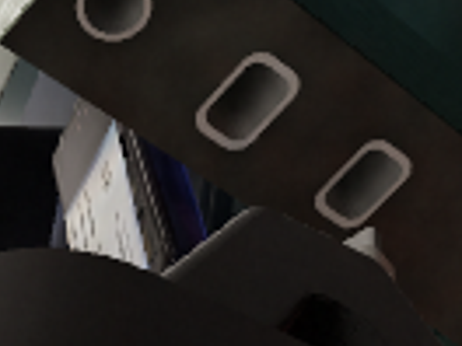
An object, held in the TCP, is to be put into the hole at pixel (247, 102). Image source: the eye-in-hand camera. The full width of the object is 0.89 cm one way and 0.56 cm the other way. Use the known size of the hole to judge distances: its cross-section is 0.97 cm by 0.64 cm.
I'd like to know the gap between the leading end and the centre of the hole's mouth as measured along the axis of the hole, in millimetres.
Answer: 22.5 mm

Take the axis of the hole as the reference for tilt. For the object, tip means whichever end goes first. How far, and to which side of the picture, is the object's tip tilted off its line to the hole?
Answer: 14° to the right

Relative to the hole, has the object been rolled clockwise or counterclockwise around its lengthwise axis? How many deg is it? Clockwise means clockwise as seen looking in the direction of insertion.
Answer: Clockwise, 10°

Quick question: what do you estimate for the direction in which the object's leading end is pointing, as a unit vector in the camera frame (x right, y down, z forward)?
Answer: [0.01, -0.58, 0.82]

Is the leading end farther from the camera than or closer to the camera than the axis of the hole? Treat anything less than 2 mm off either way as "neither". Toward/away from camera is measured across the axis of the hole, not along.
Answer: Farther

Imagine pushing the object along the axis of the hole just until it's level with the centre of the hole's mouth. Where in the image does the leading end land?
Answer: [296, 134]

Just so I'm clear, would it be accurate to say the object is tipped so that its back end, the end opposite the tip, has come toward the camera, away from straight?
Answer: Yes

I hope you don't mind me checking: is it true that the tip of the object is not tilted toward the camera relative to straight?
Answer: Yes

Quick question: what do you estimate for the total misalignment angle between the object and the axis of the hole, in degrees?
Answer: 17°
